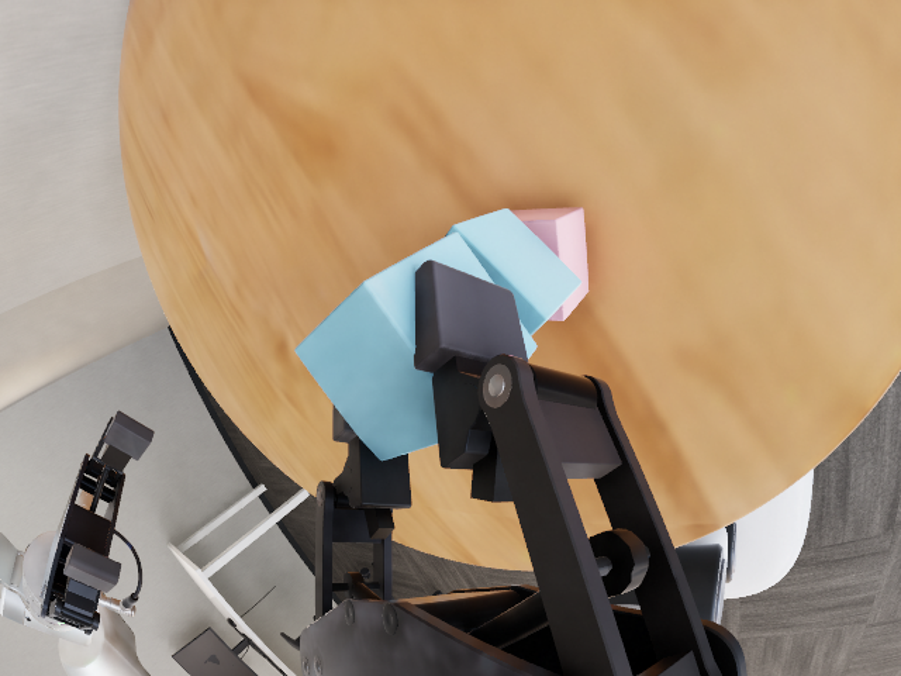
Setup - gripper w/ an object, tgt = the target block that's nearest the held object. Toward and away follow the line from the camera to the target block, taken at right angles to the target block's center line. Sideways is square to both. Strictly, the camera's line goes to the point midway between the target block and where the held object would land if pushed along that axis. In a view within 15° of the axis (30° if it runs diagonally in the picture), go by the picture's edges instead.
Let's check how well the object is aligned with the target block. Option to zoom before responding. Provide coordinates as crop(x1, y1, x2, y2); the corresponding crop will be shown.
crop(290, 140, 600, 450)
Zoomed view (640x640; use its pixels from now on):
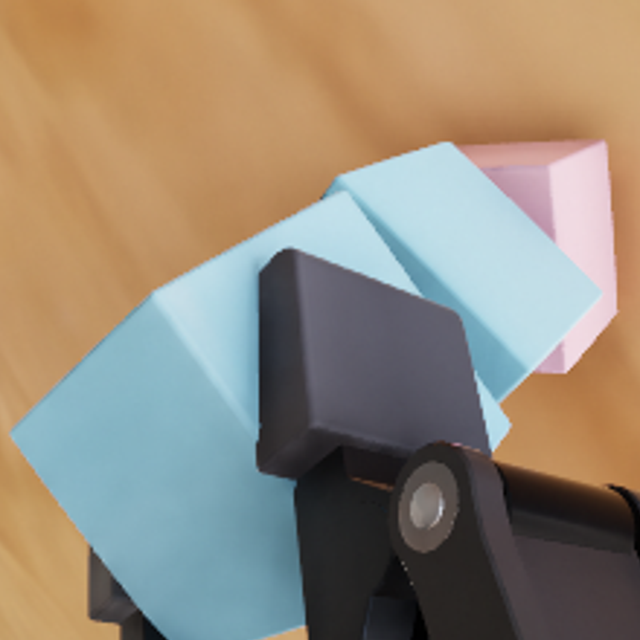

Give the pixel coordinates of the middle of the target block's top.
(358, 355)

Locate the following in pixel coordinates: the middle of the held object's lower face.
(336, 366)

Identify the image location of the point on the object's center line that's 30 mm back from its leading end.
(167, 509)

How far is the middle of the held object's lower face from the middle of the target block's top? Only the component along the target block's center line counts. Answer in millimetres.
4.6 mm

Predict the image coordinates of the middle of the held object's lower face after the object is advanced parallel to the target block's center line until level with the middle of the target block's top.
(356, 352)

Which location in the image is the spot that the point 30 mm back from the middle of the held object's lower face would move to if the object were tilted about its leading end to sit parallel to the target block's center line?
(158, 486)

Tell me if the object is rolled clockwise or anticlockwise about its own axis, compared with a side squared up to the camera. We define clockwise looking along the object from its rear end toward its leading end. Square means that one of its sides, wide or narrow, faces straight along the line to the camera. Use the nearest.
Clockwise

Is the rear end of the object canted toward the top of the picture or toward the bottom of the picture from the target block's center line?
Down

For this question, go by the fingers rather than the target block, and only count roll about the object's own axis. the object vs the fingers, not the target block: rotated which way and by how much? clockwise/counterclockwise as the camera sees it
clockwise, 8°

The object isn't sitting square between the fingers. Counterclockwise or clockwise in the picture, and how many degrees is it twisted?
Clockwise, 8°

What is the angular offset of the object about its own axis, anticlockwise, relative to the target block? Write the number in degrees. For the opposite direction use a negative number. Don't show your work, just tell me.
-14

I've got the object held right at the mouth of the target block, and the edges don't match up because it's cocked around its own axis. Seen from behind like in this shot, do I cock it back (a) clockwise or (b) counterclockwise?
b
